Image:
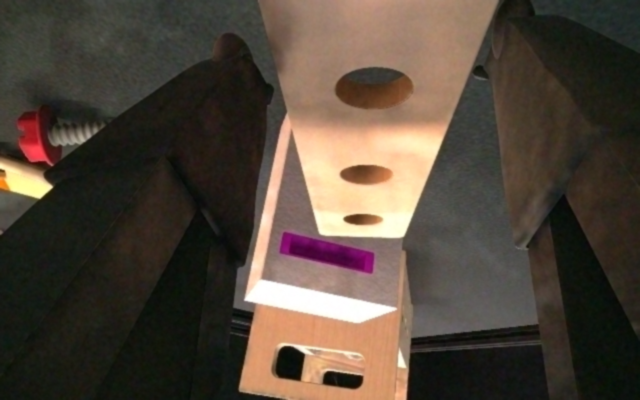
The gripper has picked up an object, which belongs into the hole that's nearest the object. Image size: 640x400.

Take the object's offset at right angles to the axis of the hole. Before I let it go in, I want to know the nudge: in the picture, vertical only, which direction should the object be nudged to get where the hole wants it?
Down
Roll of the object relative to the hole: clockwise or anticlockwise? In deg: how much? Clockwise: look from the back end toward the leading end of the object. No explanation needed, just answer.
Anticlockwise, 6°
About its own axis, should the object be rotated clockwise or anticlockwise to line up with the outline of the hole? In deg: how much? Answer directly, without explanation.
Clockwise, 6°
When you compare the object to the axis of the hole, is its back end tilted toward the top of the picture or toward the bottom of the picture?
Down
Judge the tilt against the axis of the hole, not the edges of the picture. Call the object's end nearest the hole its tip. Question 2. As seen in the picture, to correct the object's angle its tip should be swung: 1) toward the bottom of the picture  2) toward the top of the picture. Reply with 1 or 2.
1
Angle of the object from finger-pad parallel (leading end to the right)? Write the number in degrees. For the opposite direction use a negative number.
-6
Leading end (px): (361, 229)
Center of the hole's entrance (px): (328, 253)
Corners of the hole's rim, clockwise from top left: (291, 235), (366, 252), (364, 270), (288, 253)
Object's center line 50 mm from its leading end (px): (365, 176)
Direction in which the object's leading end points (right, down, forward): [0.07, 0.32, 0.95]
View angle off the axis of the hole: 22°
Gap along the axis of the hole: 25.8 mm
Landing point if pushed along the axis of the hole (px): (338, 249)
